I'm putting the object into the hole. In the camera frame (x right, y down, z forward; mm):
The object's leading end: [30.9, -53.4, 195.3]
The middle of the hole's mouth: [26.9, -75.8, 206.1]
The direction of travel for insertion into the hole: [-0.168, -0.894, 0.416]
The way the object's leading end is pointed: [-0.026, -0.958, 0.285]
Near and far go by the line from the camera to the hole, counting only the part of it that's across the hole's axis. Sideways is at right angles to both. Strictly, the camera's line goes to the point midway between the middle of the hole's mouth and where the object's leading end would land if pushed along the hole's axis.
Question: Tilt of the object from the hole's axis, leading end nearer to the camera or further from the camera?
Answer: Nearer
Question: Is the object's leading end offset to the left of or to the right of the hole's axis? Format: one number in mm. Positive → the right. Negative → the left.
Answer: 0
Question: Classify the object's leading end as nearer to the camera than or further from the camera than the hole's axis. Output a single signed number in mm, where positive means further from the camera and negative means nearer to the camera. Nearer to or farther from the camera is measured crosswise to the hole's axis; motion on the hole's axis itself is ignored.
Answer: 0
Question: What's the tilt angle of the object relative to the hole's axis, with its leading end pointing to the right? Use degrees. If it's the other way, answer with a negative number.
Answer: 10
